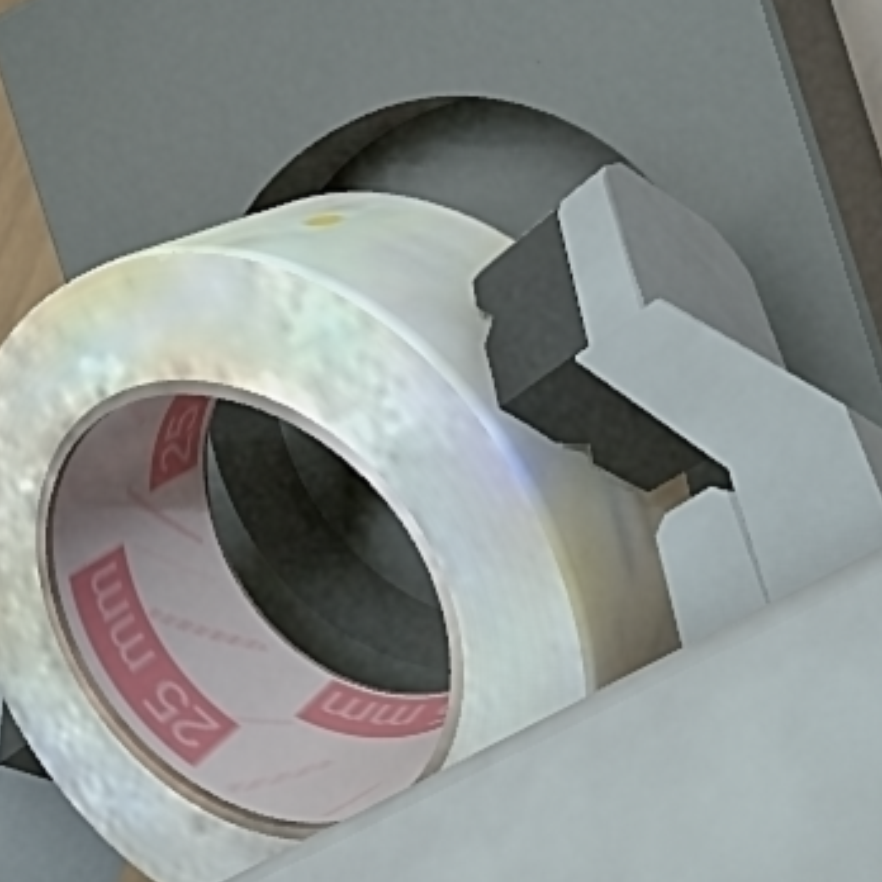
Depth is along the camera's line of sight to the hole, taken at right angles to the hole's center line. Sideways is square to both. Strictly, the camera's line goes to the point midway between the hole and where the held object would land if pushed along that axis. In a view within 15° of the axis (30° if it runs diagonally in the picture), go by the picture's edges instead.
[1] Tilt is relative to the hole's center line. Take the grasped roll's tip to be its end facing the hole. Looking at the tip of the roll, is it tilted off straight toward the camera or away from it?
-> Toward
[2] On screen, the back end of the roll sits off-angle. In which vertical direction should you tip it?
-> Up
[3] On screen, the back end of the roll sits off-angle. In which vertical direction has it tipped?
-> Down
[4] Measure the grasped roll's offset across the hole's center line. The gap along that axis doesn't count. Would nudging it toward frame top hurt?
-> No
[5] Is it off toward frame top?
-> No
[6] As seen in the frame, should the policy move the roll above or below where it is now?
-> Above
